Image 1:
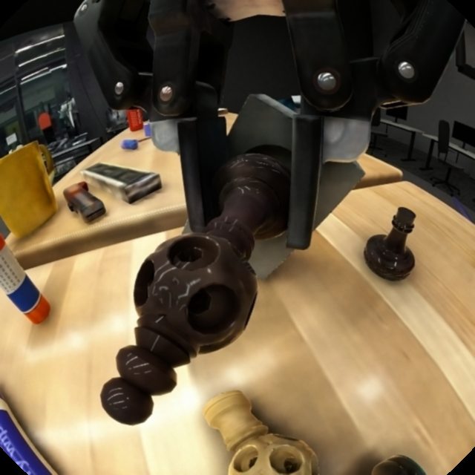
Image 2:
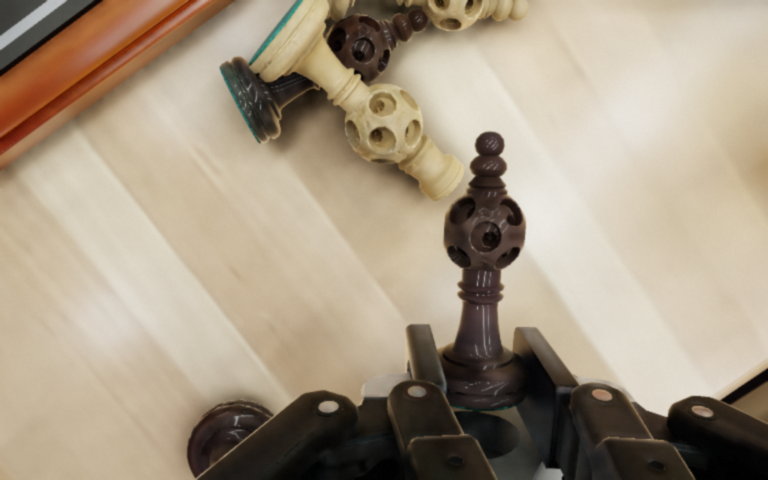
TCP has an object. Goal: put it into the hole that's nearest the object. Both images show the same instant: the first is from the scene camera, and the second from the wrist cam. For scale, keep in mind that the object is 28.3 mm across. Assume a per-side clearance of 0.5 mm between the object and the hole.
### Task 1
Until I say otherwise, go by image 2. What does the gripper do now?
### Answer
Swing the object's tail end 3 degrees left, pivoting on its leading end. Move the object 2.9 mm left. Then slide it straight in.

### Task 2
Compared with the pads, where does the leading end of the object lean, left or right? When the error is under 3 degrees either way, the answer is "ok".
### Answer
ok
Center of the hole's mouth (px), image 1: (270, 181)
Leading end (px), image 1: (257, 193)
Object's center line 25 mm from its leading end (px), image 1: (232, 235)
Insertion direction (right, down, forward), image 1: [0.26, -0.60, 0.76]
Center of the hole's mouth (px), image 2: (465, 433)
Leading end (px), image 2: (475, 388)
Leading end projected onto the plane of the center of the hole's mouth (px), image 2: (476, 434)
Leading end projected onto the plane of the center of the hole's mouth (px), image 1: (263, 179)
